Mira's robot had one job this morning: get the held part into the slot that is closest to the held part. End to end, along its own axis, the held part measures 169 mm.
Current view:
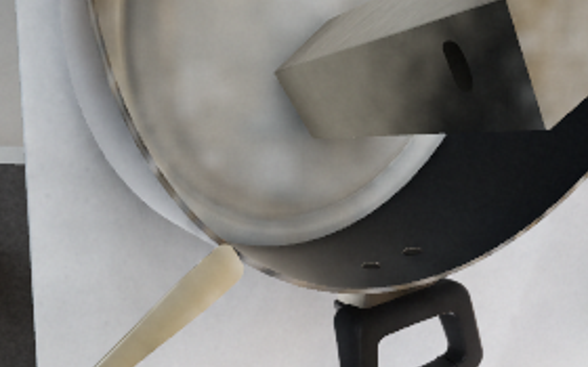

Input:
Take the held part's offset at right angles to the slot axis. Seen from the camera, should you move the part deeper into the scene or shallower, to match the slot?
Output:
Shallower

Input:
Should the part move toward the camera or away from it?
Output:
toward

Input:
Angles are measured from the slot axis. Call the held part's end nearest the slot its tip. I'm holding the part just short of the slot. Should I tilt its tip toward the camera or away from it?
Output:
Toward the camera.
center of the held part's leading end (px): [236, 256]
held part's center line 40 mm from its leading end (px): [147, 337]
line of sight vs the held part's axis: 68°
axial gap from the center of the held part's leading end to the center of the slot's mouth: 87.7 mm
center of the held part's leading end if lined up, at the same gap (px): [244, 263]
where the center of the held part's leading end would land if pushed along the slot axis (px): [446, 62]
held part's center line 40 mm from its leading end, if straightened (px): [148, 337]
